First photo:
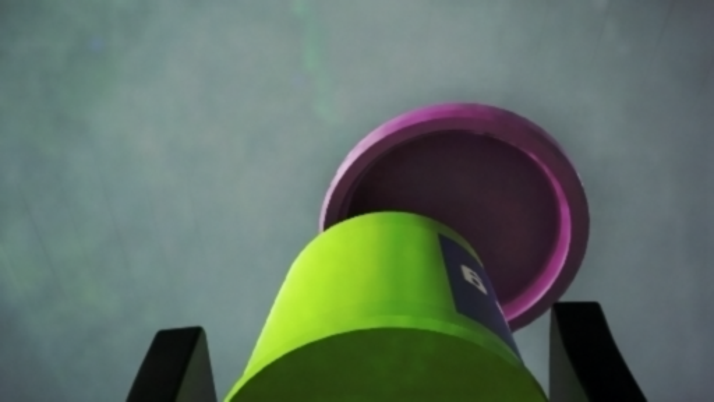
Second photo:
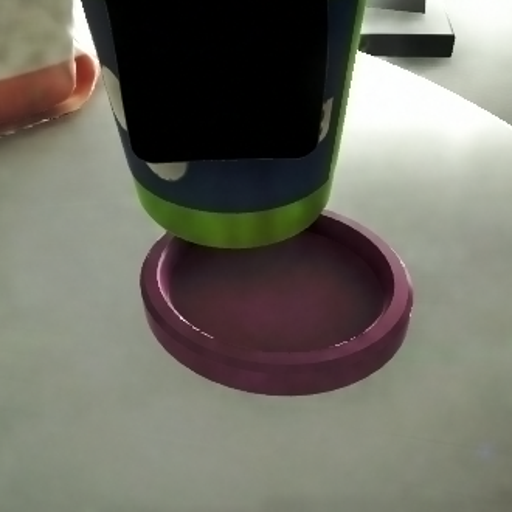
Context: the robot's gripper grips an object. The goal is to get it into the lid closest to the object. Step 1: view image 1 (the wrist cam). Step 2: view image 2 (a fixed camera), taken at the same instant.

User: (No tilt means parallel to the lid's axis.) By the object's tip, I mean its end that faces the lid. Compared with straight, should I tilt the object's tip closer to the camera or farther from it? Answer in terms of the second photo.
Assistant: Closer to the camera.
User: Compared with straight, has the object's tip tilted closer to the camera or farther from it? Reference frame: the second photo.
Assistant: Farther from the camera.
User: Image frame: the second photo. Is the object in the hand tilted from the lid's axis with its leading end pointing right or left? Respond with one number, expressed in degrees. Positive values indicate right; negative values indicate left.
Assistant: 0
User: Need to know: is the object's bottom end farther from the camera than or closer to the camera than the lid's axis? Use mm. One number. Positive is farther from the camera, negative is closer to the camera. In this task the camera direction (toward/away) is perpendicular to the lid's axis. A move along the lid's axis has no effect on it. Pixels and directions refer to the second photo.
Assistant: 12.3
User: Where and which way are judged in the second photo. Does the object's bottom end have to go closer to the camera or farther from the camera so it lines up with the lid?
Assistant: closer
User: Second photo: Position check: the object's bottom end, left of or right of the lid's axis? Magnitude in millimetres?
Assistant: left, 7.7 mm
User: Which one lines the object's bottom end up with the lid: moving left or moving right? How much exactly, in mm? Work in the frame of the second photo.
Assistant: right, 7.7 mm
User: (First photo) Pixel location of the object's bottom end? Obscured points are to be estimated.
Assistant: (384, 300)
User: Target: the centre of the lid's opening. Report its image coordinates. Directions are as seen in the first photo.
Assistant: (450, 237)
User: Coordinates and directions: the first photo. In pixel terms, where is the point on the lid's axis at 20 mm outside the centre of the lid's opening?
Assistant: (449, 286)
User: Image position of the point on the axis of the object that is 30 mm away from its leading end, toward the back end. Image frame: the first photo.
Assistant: (388, 397)
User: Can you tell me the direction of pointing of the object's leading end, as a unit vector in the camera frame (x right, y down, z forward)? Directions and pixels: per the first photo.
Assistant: [0.01, -0.37, 0.93]
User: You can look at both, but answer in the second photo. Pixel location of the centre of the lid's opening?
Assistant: (274, 266)
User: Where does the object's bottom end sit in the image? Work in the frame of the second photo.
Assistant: (233, 186)
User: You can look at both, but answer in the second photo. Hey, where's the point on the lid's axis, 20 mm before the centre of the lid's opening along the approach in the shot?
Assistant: (278, 164)
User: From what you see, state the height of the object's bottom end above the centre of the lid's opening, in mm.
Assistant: 9.6 mm
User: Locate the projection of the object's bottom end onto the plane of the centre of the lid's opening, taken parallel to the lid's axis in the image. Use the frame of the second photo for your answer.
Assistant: (233, 230)
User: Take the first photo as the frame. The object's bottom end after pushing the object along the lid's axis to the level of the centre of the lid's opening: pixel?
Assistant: (388, 276)
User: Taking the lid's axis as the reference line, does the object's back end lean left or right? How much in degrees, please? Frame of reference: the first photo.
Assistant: right, 6°
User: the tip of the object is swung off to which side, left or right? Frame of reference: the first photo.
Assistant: left
